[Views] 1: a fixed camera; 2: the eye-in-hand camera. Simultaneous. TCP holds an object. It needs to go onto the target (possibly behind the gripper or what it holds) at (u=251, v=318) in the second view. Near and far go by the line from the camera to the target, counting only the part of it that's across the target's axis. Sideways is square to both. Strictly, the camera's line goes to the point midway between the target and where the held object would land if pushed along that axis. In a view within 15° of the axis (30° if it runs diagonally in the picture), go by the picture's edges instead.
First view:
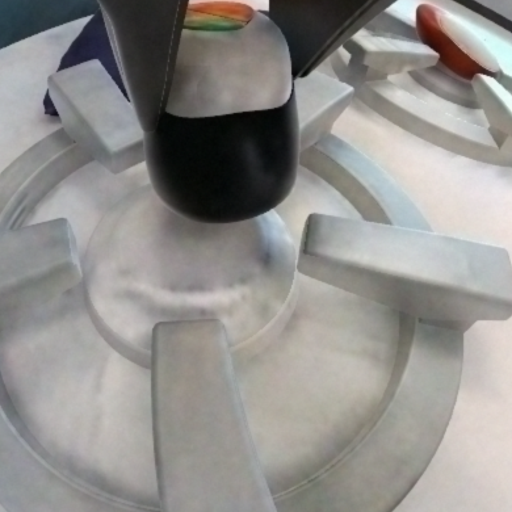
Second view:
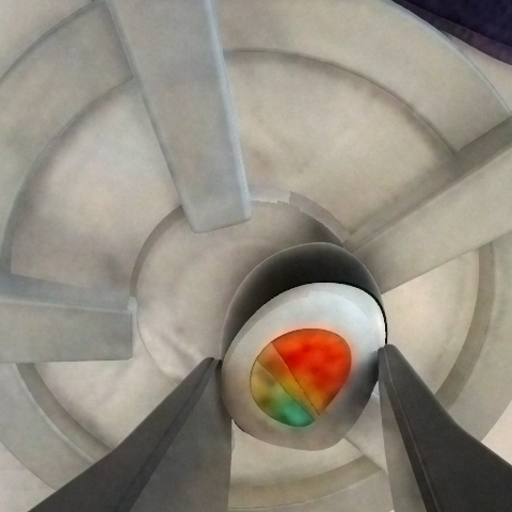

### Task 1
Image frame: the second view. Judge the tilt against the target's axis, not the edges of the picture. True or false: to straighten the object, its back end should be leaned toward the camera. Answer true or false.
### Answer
false
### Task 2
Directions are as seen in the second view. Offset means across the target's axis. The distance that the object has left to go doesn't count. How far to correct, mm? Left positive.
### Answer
9.5 mm
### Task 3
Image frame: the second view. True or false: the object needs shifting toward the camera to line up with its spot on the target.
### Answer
False
